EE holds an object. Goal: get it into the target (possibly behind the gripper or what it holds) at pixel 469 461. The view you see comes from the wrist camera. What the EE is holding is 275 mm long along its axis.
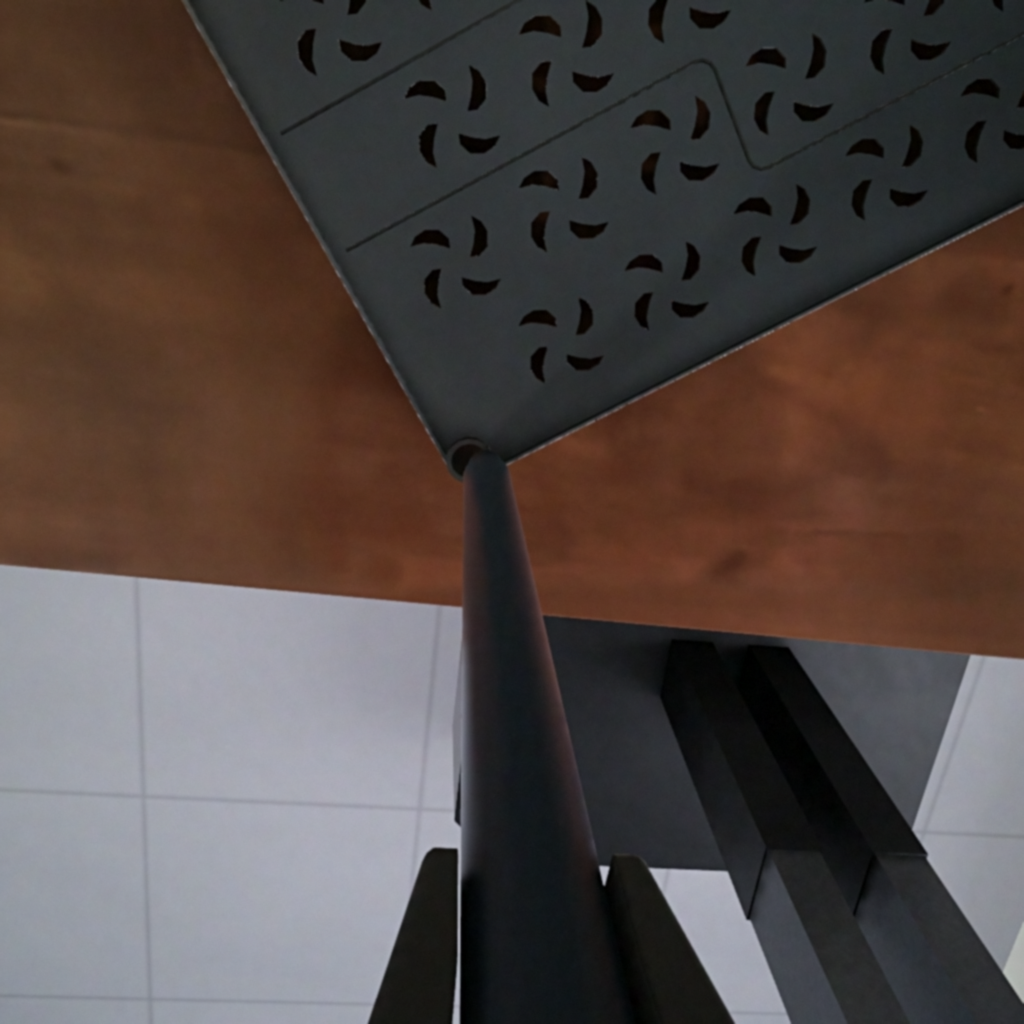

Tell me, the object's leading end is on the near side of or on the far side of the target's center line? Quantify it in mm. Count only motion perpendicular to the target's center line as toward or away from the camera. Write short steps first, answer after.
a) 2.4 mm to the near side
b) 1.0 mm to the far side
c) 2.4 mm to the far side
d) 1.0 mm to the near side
Leading end at (485, 467), target at (469, 461)
Gap along the axis ≈ 1.8 mm
Pushed straight in, it lands at (485, 465)
Its miss has a component of 6.4 px to the far side
Scale that way ≈ 2.65 px/mm
Offset = 6.4 / 2.65 = 2.4 mm
=> c

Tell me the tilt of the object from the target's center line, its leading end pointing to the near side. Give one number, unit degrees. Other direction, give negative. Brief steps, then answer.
If it were straight, the object would be seen about 19° from end-on
It's seen about 11° from end-on
Its back end leans 19 - 11 = 8° to the near side, so its leading end points to the far side
=> -8

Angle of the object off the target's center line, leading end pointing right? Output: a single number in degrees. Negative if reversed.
+1

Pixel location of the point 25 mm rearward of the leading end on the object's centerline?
(487, 482)

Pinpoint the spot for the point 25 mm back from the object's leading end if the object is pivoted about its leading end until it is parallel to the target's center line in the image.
(489, 492)
